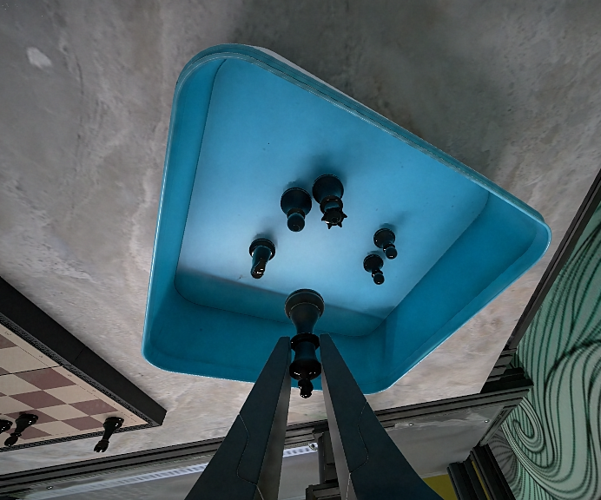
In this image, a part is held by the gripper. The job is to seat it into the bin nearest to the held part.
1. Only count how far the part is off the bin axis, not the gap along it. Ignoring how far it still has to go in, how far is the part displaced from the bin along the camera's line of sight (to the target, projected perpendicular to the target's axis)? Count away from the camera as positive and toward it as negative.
-11.4 mm
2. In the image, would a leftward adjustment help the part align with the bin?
No
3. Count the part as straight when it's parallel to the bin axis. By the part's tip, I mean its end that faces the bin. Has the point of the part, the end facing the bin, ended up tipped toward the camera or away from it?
Away from it
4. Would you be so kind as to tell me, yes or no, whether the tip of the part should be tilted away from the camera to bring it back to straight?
No
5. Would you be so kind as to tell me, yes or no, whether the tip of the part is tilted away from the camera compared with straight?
Yes
